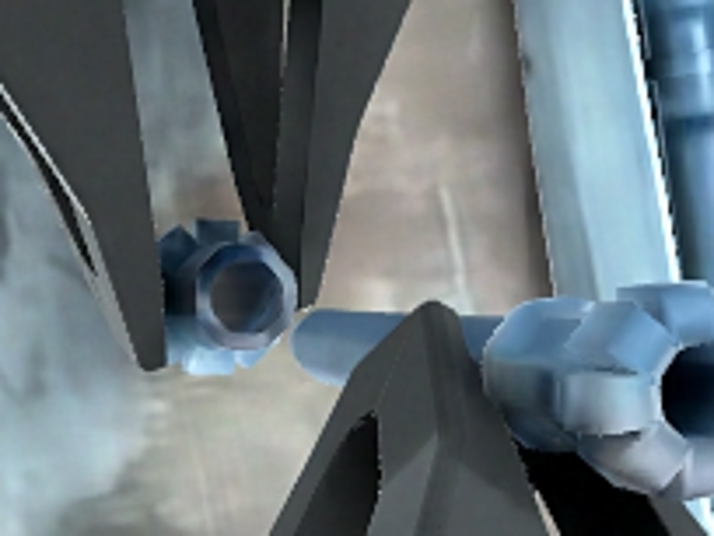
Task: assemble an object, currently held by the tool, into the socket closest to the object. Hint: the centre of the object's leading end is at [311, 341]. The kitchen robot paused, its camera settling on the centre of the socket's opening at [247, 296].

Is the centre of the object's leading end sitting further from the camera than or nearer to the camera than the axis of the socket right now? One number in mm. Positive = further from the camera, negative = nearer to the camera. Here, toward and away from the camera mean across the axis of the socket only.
+9
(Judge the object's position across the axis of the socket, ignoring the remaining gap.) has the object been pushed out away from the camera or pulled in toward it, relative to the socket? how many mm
pushed out away from the camera, 9 mm
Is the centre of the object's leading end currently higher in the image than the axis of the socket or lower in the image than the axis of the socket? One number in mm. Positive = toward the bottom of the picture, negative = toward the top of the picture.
+6
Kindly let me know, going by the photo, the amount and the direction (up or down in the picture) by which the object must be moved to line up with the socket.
Up, 6 mm
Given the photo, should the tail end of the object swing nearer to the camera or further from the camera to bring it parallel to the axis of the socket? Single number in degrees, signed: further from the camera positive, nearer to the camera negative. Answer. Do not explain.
0
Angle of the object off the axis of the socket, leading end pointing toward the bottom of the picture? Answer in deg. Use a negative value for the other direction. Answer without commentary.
-1
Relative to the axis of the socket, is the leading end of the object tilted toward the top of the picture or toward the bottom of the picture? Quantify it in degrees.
1 degree up
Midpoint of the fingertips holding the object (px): [458, 351]
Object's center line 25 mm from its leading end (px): [375, 349]
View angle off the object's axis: 18 degrees
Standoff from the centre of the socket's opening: 1 mm
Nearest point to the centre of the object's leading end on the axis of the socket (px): [249, 296]
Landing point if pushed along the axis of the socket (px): [308, 341]
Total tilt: 1 degree
